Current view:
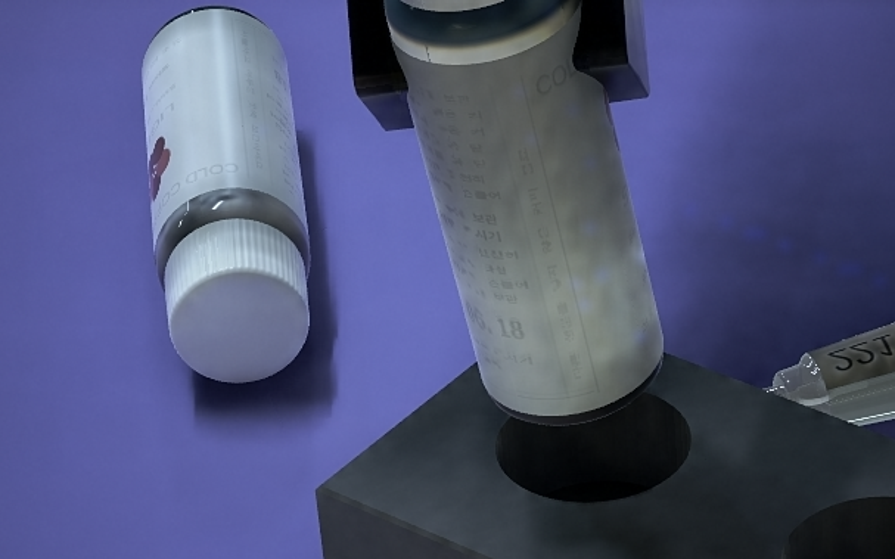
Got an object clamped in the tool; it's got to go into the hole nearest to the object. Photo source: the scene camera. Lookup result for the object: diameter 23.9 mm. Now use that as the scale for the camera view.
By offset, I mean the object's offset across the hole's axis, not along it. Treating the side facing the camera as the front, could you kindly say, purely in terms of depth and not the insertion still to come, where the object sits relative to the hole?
In front of it
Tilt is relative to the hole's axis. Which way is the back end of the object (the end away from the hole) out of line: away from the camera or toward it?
Toward it
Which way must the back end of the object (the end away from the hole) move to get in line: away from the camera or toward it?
Away from the camera
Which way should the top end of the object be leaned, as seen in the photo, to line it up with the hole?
Right
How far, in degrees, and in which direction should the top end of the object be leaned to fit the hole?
8° to the right
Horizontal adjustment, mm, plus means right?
1.5 mm
